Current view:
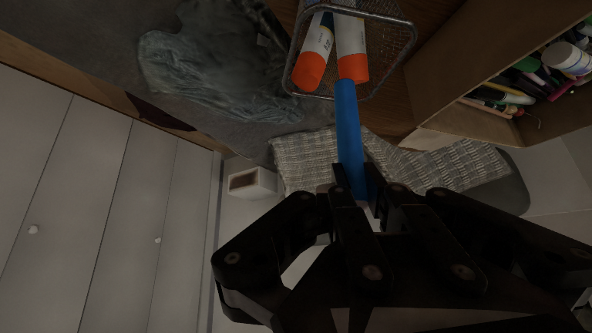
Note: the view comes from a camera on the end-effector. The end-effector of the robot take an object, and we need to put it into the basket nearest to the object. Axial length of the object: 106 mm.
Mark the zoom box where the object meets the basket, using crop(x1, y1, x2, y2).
crop(220, 0, 480, 260)
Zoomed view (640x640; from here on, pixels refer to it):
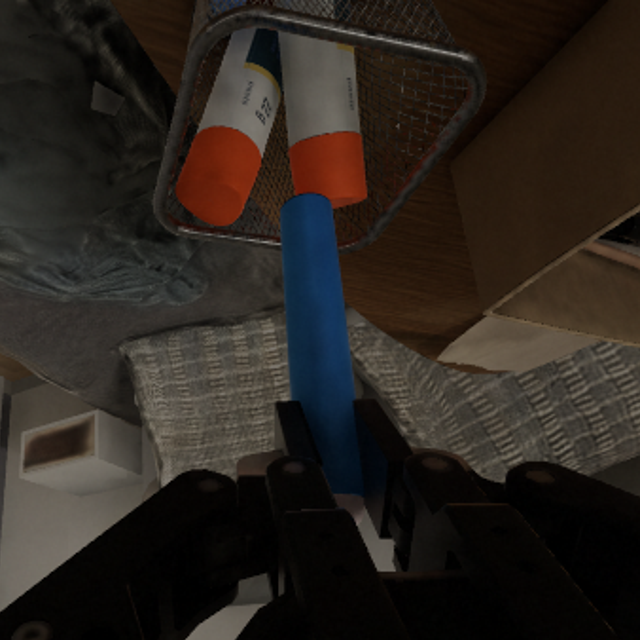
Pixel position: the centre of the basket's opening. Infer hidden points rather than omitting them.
x=300, y=163
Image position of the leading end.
x=305, y=211
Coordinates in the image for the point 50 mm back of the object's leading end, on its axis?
x=317, y=344
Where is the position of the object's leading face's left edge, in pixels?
x=279, y=215
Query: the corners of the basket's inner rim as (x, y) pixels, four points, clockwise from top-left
x=211, y=18, x=493, y=74, x=355, y=253, x=158, y=228
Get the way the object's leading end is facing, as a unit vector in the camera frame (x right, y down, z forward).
[0.00, -0.92, 0.39]
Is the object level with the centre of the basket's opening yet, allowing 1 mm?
no
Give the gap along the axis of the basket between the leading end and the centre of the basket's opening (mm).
29 mm
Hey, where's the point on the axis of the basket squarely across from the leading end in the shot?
x=307, y=228
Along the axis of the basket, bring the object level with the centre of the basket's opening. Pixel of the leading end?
x=298, y=145
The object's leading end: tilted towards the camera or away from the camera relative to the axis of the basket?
away
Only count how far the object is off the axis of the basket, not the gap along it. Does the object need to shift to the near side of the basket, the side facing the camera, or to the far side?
far
